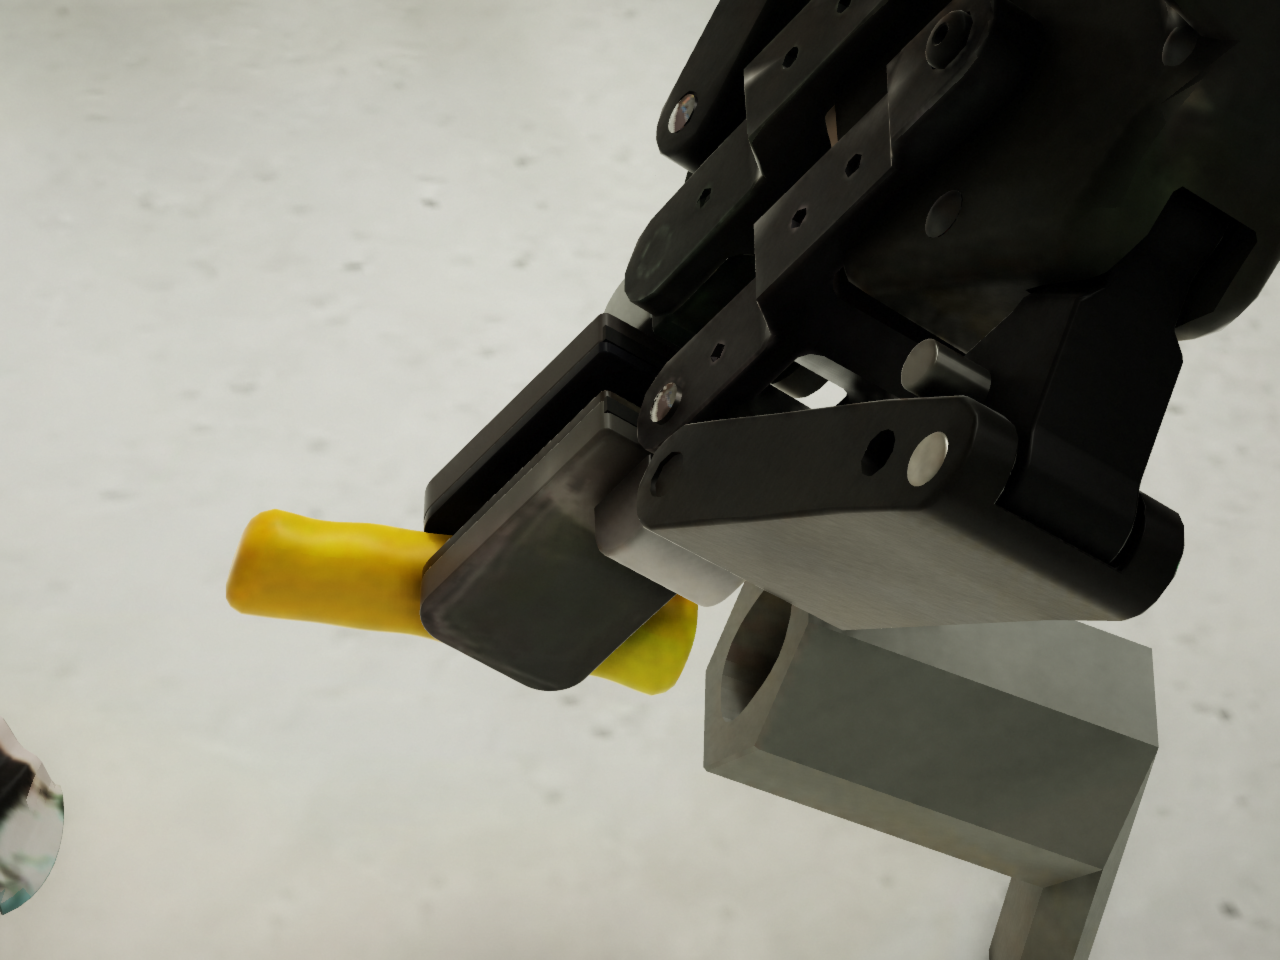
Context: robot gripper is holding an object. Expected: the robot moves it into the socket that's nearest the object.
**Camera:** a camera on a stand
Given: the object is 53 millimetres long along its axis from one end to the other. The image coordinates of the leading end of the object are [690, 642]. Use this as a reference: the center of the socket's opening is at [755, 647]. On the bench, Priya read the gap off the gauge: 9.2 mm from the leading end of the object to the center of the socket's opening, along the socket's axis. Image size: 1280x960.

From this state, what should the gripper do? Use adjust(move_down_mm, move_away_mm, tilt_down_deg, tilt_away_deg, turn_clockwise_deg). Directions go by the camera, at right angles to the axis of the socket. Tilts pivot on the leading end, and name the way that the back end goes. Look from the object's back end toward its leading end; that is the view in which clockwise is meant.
adjust(-2.0, 5.0, -8, -5, 0)
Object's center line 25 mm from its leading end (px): [478, 602]
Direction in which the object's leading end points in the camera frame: [0.96, 0.19, 0.20]
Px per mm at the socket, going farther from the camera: 2.7
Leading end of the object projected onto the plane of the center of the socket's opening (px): [762, 668]
